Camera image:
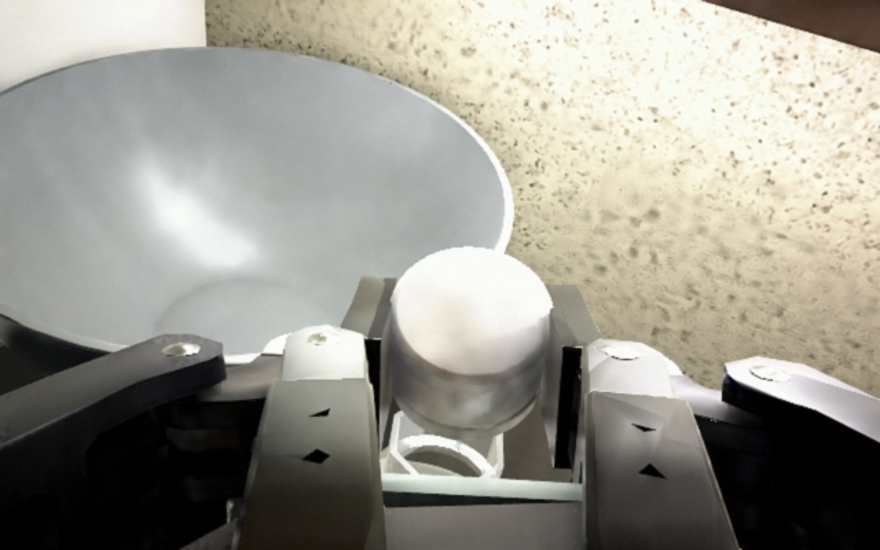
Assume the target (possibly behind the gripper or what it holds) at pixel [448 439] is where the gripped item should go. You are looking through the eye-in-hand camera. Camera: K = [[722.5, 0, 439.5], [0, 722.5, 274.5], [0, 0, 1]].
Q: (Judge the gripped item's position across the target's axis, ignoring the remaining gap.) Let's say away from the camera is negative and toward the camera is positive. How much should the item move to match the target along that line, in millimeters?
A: +2.1 mm
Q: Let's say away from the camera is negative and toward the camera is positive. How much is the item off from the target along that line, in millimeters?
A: -2.1 mm
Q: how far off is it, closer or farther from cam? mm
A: farther, 2.1 mm
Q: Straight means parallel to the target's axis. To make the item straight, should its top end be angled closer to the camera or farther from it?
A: It should be angled farther from the camera.
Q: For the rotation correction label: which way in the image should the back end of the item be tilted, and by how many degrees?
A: Right, 5°
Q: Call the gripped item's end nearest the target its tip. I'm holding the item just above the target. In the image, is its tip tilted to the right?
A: Yes
